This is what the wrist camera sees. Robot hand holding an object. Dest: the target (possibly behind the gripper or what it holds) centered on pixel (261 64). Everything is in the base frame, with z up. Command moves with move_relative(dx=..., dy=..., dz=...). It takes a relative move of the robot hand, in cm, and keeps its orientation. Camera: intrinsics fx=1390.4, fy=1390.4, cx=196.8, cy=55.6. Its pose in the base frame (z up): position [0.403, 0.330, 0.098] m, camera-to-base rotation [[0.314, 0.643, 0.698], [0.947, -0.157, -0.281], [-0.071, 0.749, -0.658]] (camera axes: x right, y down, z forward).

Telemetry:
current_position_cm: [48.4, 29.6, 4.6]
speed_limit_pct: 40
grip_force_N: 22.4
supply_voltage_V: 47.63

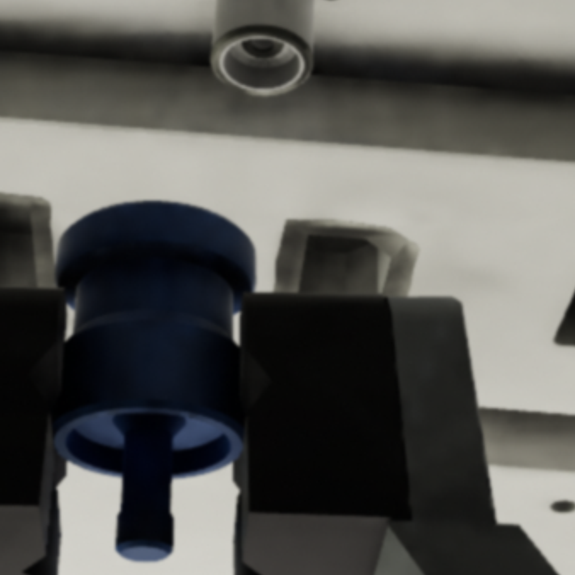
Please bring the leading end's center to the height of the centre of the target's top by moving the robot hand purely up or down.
move_relative(dx=0.0, dy=0.0, dz=-1.7)

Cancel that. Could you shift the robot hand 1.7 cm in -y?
move_relative(dx=0.0, dy=-1.7, dz=0.0)
